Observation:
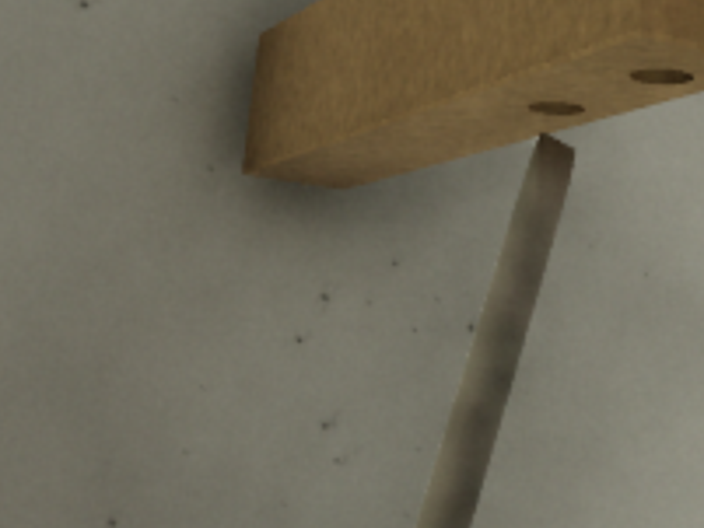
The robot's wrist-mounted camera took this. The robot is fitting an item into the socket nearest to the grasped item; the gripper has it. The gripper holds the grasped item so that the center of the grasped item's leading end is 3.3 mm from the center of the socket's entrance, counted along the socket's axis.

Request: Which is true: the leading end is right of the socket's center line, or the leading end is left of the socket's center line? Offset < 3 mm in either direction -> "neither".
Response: neither

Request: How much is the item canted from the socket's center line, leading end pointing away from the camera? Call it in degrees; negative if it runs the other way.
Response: 9

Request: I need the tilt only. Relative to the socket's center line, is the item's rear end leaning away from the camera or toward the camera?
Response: Toward

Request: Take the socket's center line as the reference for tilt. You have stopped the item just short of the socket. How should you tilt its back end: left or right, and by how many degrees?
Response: Right, 14°

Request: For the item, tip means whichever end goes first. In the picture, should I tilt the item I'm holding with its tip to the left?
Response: Yes

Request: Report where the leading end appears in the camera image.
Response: (558, 141)

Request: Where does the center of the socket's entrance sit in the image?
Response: (555, 108)

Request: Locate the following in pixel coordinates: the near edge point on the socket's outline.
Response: (556, 102)

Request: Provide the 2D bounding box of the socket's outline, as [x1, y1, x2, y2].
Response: [527, 102, 584, 115]

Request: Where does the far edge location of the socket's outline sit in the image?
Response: (555, 114)

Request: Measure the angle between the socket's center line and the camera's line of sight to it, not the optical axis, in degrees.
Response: 77

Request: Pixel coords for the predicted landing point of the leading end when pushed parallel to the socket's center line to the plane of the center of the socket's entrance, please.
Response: (559, 108)

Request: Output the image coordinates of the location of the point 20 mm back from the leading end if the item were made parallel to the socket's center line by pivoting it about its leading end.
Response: (549, 346)

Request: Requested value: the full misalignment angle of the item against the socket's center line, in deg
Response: 16
